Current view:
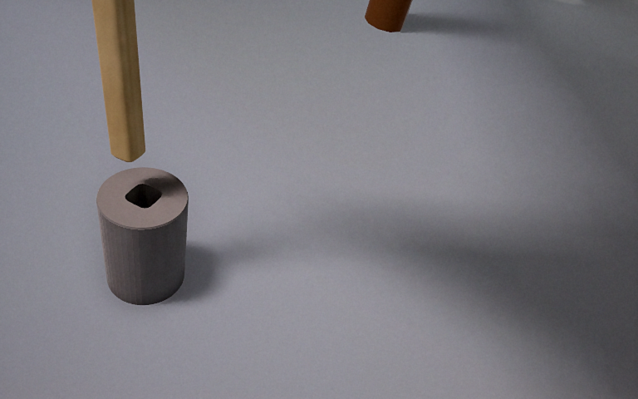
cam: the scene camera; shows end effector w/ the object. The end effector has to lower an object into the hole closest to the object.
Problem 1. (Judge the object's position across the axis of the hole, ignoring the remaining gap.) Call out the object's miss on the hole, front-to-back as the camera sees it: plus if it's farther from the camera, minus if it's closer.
+2.8 mm

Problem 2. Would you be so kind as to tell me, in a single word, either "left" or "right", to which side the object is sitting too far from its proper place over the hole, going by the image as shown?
left

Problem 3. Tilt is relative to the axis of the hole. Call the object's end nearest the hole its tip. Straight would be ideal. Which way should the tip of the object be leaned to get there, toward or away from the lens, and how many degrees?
Away from the lens, 5.3°

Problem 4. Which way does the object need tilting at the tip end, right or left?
Left

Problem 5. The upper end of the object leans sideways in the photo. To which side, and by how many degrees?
Left, 1.7°
